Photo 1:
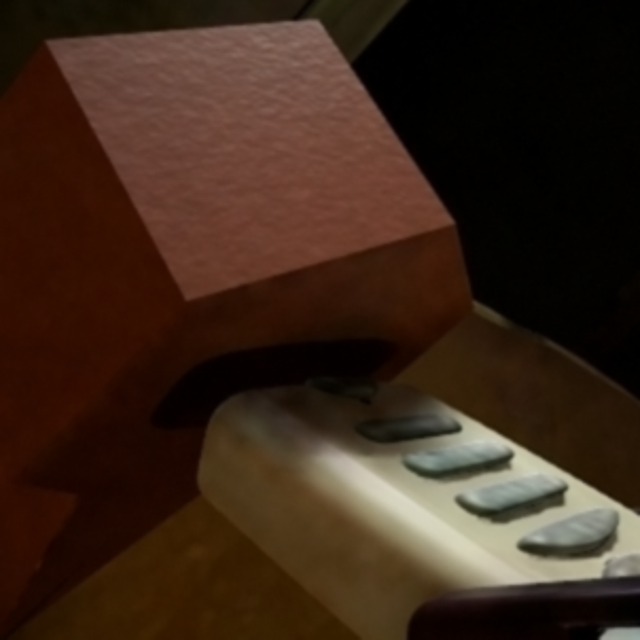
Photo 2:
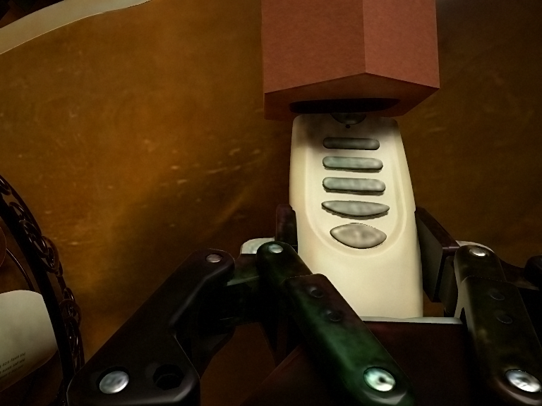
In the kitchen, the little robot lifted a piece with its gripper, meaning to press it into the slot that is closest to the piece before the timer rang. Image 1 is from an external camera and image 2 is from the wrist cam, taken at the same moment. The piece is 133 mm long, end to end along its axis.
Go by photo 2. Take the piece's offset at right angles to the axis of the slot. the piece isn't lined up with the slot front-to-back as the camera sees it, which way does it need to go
forward, toward the camera
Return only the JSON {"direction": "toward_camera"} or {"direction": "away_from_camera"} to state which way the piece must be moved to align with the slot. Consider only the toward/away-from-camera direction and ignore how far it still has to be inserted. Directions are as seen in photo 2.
{"direction": "toward_camera"}
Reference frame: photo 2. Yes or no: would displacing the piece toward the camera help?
Yes
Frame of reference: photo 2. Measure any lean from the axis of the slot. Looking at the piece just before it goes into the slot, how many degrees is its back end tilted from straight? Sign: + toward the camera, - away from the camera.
+29°
